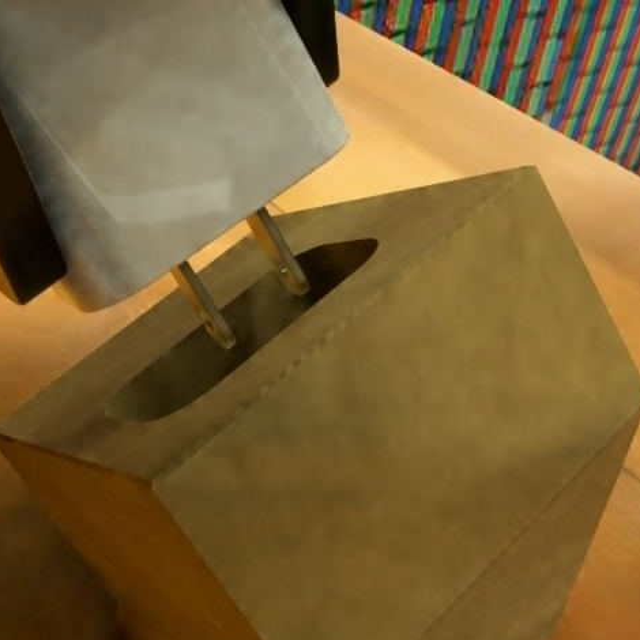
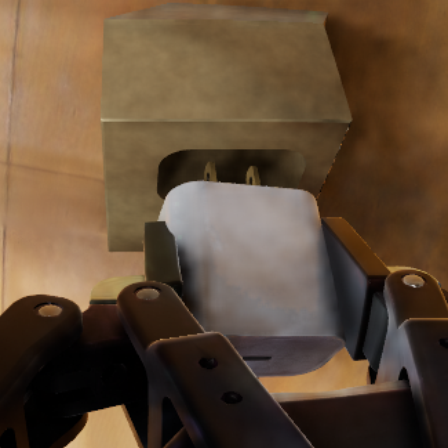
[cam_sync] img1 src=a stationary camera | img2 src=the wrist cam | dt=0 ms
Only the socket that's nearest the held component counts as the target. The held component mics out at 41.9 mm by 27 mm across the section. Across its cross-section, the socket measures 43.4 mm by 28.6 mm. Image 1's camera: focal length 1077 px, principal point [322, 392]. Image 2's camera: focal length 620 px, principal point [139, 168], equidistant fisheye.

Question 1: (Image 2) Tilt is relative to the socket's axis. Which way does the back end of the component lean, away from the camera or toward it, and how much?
Toward the camera, 3 degrees.
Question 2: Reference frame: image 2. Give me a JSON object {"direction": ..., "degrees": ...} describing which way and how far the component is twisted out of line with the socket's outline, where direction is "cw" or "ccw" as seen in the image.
{"direction": "cw", "degrees": 9}
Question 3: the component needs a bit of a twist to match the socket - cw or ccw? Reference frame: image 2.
ccw
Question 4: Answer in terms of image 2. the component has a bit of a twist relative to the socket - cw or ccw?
cw
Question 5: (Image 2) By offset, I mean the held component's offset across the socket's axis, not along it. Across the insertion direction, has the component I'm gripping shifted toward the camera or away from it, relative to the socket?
It has shifted toward the camera.
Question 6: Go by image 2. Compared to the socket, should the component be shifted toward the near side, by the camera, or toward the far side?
Toward the far side, 6.3 mm.
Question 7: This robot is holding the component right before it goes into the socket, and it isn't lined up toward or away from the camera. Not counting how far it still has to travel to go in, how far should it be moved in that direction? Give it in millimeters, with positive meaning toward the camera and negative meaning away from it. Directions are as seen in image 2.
-6.3 mm
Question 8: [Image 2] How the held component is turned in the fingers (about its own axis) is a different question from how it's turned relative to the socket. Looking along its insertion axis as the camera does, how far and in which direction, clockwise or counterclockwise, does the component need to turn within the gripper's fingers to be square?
It needs to turn 9° counterclockwise in the fingers.
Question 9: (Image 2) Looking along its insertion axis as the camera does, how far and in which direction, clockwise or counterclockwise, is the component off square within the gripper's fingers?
It's 9° clockwise off square in the fingers.
